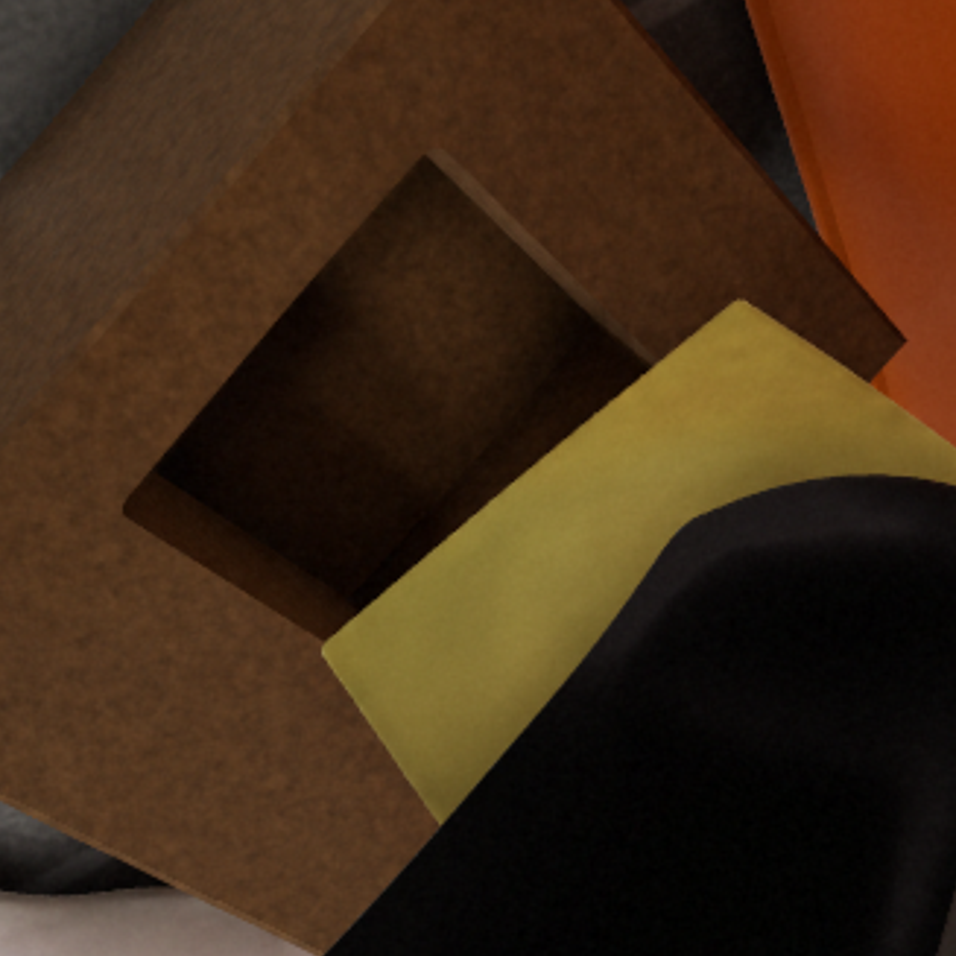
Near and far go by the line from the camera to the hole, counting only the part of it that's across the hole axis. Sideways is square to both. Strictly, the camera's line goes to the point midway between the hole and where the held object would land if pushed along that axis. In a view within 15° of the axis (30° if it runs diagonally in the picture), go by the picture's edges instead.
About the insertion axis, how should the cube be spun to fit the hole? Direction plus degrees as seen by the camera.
CCW 11.1°
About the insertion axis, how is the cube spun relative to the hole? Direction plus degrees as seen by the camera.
CW 11.1°
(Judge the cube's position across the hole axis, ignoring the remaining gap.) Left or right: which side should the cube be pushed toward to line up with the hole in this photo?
left
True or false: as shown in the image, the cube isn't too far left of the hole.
True
